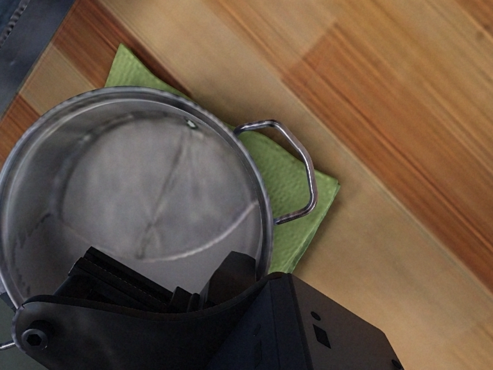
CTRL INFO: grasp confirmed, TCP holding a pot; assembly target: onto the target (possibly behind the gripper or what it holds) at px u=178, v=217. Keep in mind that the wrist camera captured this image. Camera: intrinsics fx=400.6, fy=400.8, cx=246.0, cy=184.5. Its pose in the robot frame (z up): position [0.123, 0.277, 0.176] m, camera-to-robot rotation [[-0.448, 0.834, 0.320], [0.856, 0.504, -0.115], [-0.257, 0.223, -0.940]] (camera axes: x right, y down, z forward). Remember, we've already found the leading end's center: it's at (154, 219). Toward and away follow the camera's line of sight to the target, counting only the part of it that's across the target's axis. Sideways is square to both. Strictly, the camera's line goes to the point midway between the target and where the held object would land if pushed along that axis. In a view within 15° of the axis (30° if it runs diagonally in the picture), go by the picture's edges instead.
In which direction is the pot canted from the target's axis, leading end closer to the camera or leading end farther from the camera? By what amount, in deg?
farther, 14 degrees

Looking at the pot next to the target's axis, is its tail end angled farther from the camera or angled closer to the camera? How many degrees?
closer, 14 degrees

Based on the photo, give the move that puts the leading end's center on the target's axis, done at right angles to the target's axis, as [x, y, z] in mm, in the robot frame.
[0.6, 5.2, 0.0]

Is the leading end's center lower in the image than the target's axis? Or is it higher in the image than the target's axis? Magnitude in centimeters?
higher, 0.50 cm

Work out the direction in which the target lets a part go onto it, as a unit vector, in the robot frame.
[0.00, 0.00, -1.00]

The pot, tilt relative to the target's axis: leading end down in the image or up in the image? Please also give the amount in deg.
down, 2 degrees

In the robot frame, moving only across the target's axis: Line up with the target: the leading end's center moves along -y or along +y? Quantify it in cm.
+y, 0.52 cm

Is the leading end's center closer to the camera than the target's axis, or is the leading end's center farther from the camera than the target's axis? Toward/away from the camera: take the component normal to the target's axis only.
farther

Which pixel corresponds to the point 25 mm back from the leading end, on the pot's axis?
(132, 230)

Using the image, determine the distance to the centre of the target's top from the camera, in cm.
17.9 cm

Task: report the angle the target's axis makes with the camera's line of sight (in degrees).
30 degrees

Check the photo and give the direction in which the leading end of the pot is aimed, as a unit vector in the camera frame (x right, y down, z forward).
[0.08, -0.07, 0.99]

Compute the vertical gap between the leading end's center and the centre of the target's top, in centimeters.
1.32 cm

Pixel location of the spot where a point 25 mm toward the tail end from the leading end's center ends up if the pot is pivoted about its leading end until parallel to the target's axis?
(121, 241)

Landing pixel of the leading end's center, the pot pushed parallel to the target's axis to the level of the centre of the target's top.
(169, 210)
